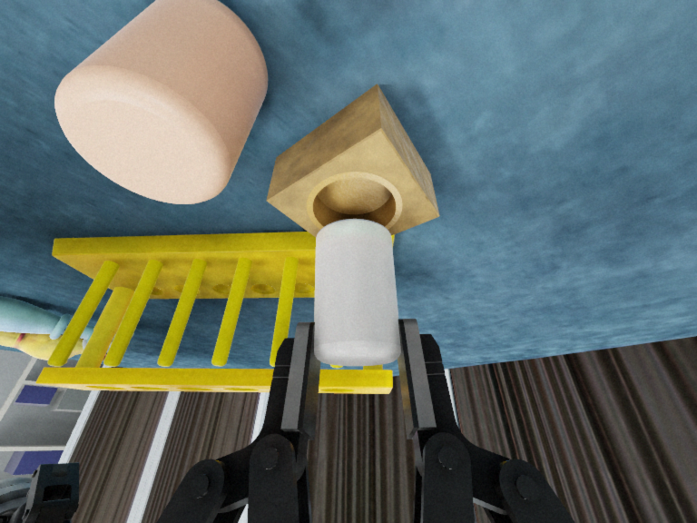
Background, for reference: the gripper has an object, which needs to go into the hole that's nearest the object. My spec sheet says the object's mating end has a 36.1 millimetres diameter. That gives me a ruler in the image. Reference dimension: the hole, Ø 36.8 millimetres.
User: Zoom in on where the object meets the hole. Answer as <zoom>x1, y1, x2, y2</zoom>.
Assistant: <zoom>150, 50, 460, 360</zoom>
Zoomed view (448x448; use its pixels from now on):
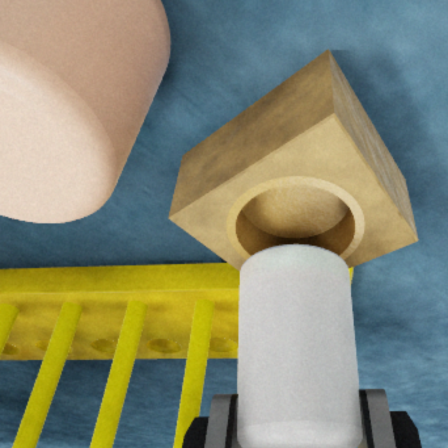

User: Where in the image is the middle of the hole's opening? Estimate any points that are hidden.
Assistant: (295, 232)

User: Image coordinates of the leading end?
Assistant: (294, 275)

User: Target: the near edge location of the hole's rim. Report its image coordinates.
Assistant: (295, 184)

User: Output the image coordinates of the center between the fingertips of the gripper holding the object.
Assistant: (299, 426)

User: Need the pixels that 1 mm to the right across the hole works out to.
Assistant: 3.3

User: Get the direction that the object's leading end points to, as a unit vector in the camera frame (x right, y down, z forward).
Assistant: [-0.01, -0.89, 0.46]

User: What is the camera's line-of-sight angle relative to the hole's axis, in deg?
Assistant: 47.2°

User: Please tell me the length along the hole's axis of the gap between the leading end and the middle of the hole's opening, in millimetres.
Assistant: 5 mm

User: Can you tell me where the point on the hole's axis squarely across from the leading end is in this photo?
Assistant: (295, 245)

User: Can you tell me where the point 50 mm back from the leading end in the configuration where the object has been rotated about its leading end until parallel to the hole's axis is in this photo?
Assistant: (294, 427)

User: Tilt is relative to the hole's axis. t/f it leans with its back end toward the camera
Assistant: false

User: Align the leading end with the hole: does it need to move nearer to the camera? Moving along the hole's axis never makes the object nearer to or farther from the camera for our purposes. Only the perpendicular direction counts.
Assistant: Yes
